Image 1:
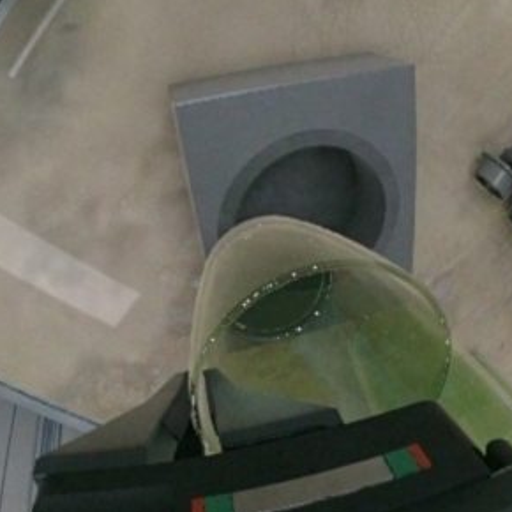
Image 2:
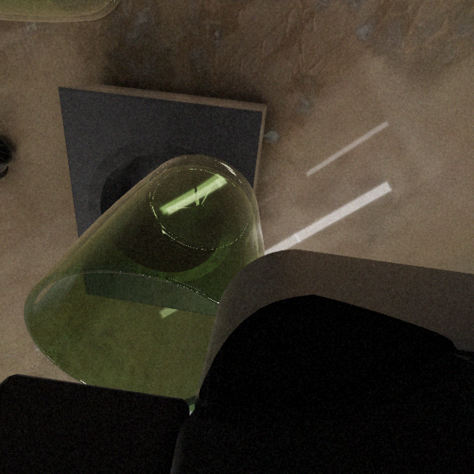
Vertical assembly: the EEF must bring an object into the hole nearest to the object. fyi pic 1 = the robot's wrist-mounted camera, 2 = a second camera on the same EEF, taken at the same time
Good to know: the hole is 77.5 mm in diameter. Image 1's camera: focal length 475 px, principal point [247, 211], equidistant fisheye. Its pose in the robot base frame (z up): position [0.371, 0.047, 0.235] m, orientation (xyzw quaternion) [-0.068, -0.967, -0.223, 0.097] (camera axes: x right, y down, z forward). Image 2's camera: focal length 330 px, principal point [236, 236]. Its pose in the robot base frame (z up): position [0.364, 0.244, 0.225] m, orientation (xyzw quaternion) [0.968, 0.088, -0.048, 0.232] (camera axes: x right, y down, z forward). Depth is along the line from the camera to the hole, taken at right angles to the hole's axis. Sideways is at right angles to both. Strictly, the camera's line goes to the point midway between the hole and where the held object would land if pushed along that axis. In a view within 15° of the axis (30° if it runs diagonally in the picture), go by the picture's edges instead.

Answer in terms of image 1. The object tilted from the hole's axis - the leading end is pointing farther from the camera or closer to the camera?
Farther
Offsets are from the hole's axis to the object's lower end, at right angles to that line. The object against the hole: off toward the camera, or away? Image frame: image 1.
away
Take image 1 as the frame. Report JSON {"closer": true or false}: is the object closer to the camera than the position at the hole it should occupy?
{"closer": false}
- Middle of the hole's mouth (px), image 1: [313, 223]
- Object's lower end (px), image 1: [268, 279]
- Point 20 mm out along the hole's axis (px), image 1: [329, 243]
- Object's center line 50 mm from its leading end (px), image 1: [296, 328]
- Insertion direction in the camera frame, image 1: [-0.22, -0.42, 0.88]
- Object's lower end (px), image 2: [202, 205]
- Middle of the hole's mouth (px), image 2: [161, 218]
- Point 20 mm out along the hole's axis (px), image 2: [148, 232]
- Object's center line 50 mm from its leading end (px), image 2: [177, 268]
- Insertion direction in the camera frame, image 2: [0.13, -0.44, 0.89]
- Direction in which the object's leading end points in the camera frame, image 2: [0.13, -0.62, 0.77]
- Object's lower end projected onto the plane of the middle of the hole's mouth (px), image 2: [206, 198]
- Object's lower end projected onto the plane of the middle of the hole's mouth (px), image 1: [262, 266]
